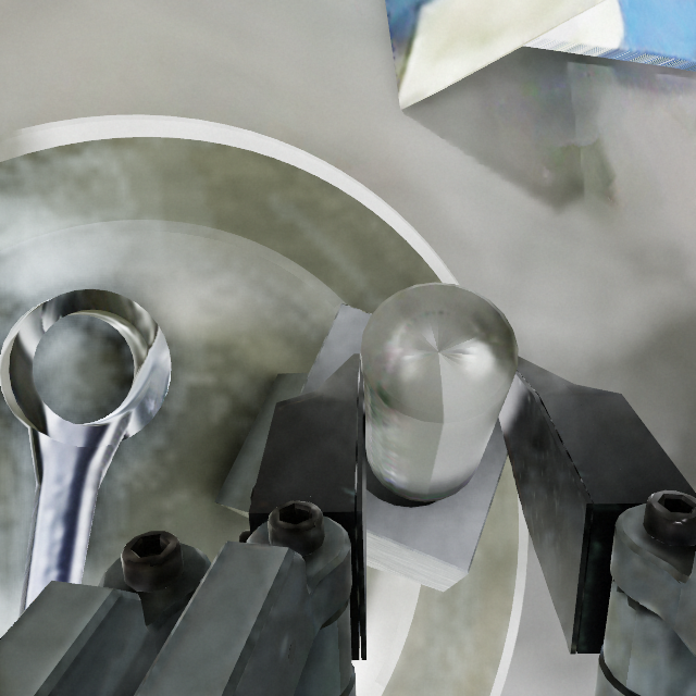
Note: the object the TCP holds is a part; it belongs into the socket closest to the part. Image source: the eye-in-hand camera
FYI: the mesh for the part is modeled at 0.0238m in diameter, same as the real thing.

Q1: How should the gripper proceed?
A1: Tilt the part's back end 2.6° right and 2.8° to the near side, pivoting on its leading end. Shift the part 2.8 mm left. Then slide it straight in.
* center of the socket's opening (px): (409, 445)
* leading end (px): (422, 446)
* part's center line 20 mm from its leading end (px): (428, 411)
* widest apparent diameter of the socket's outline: 125 px
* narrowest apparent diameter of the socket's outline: 119 px
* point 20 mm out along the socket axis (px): (416, 416)
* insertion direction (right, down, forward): [0.01, 0.39, 0.92]
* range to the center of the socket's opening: 15.6 cm
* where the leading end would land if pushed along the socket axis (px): (421, 449)
